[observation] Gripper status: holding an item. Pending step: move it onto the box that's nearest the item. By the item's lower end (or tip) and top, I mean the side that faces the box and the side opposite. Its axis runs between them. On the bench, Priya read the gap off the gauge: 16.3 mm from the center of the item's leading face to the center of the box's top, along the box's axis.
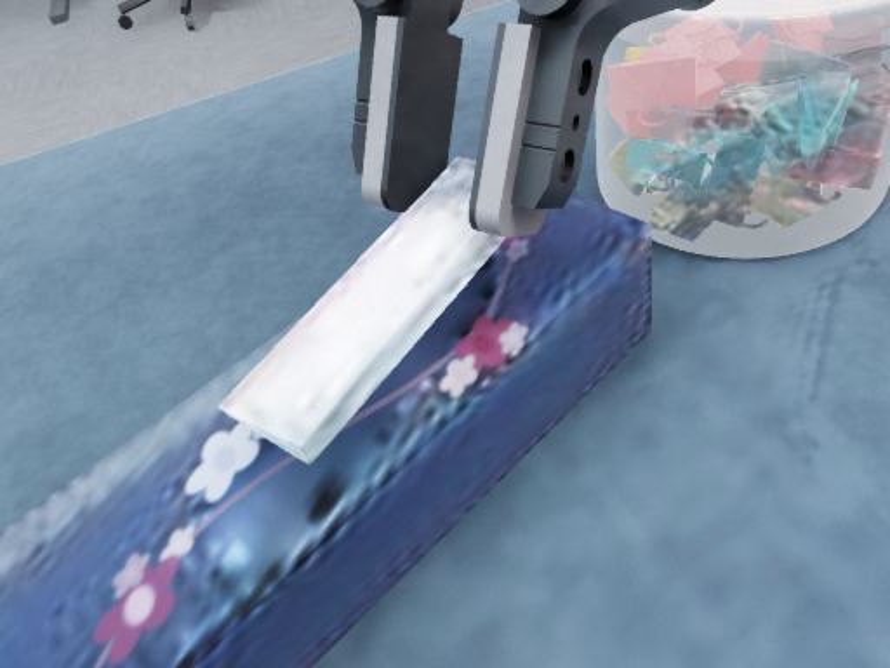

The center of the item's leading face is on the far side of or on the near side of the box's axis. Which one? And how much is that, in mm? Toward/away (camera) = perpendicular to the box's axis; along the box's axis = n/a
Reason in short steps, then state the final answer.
Lower end at (401, 301), box at (345, 388)
Gap along the axis ≈ 16.3 mm
Pushed straight on, it lands at (416, 355)
Its miss has a component of 7.4 px to the far side
Scale that way ≈ 3.32 px/mm
Offset = 7.4 / 3.32 = 2.2 mm
Final answer: 2.2 mm to the far side
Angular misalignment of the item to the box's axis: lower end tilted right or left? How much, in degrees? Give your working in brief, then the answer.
Lower end at (401, 301)
10 mm back along its center line: (389, 263)
If it were straight, that would be at (390, 263)
The difference has a component of 0.9 px left
At about 5.2 px/mm, that's 0.9 / 5.2 = 0.2 mm
Its top leans asin(0.2 / 10) = 1° that way, so its lower end points right
Final answer: 1 degree right
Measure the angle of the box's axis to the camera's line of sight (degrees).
44
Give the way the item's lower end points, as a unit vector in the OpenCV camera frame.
[0.18, 0.69, 0.70]
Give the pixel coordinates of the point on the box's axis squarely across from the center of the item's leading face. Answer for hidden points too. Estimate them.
(323, 335)
